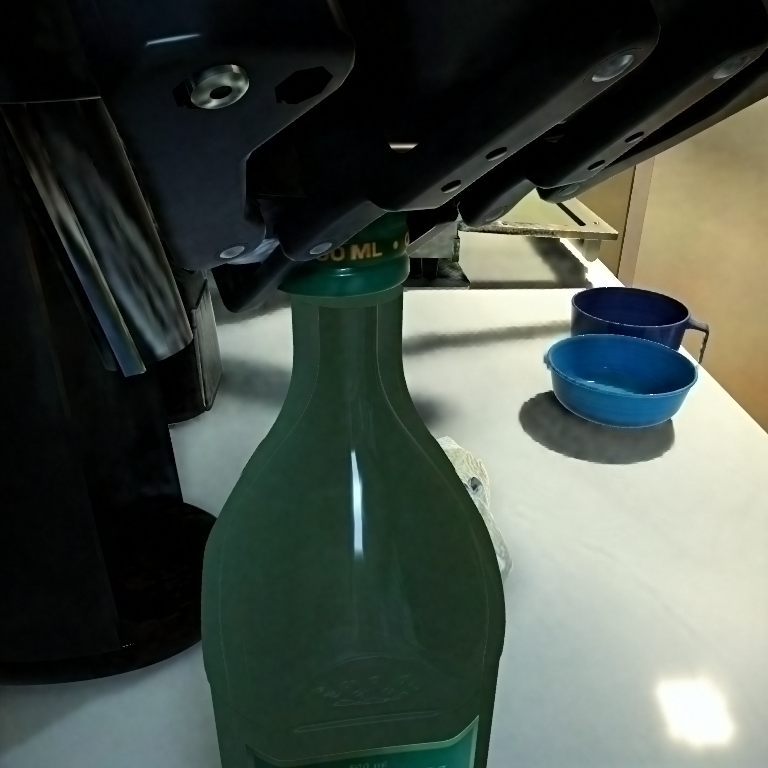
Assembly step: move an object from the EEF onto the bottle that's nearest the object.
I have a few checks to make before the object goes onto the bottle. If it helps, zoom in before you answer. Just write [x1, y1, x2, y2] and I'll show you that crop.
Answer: [190, 140, 430, 380]
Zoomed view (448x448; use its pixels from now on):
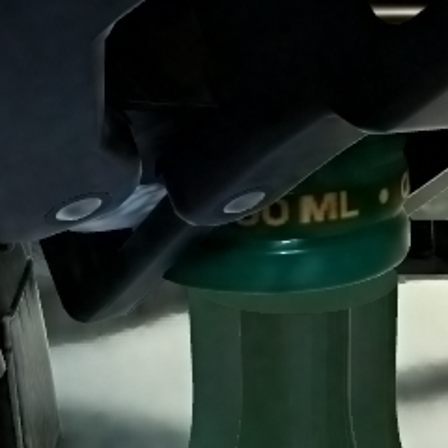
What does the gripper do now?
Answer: Tilt the object's back end 4° closer to the camera, pivoting on its lower end. Shift the object 1.9 mm right and 2.0 mm farther from the camera. Then slide it straight on.
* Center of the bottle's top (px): (293, 276)
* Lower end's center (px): (277, 259)
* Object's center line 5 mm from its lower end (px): (275, 217)
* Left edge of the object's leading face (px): (144, 264)
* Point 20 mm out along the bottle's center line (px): (291, 108)
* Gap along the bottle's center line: 2.8 mm
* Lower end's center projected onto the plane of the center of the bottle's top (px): (277, 282)
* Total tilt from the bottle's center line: 4°
